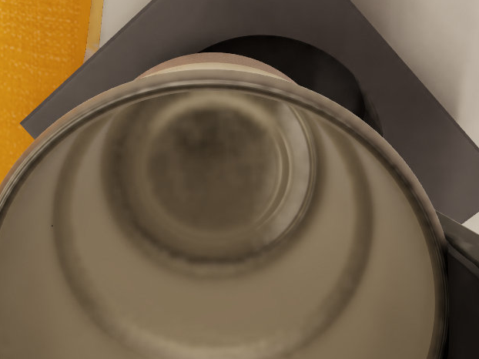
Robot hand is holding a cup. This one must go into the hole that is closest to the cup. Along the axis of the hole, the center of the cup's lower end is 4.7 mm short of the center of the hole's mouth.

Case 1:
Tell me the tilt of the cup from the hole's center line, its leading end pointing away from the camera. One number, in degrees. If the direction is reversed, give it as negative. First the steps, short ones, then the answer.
If it were straight, the cup would be seen about 19° from end-on
It's seen about 16° from end-on
Its rear end leans 19 - 16 = 3° towards the camera, so its leading end points away from the camera
Answer: 3
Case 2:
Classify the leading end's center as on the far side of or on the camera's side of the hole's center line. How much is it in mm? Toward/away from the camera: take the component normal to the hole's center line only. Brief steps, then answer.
Leading end at (212, 167), hole at (261, 155)
Gap along the axis ≈ 4.7 mm
Pushed straight in, it lands at (214, 162)
Its miss has a component of 14.9 px away from the camera
Scale that way ≈ 3.21 px/mm
Offset = 14.9 / 3.21 = 4.6 mm
Answer: 4.6 mm to the far side
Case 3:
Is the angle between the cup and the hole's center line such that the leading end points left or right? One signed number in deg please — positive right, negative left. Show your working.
Leading end at (212, 167)
50 mm back along its center line: (211, 232)
If it were straight, that would be at (193, 241)
The difference has a component of 17.1 px right
At about 4.65 px/mm, that's 17.1 / 4.65 = 3.7 mm
Its rear end leans asin(3.7 / 50) = 4° that way, so its leading end points left
Answer: -4
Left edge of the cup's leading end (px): (108, 152)
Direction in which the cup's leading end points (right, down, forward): [0.02, -0.14, 0.99]
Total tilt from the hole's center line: 5 degrees
